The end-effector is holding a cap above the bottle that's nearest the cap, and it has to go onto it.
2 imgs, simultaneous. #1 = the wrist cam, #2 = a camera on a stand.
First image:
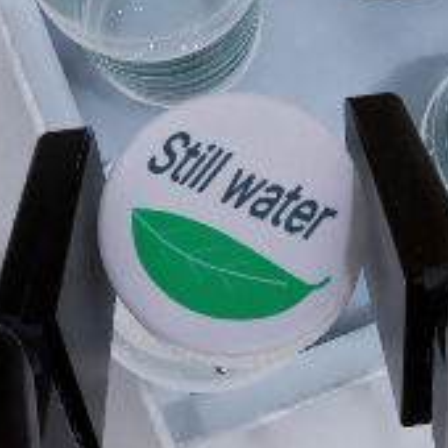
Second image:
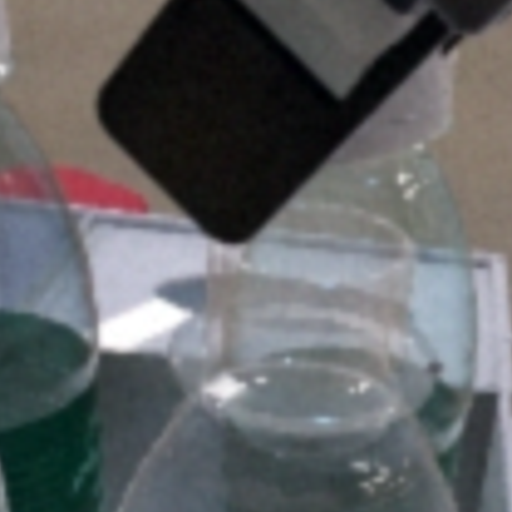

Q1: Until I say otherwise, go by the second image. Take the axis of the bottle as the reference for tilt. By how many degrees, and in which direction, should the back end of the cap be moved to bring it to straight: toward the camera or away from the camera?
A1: 3°, toward the camera
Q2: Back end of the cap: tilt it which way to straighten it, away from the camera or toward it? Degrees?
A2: Toward the camera, 3°
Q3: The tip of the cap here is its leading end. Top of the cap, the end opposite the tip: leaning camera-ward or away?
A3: Away
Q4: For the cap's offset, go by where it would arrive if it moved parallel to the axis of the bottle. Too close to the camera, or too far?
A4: Too far.
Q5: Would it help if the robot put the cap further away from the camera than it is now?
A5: No
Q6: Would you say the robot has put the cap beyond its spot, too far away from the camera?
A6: Yes
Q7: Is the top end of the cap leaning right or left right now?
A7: Left
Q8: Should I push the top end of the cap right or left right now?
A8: Right
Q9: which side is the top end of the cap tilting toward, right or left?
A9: left
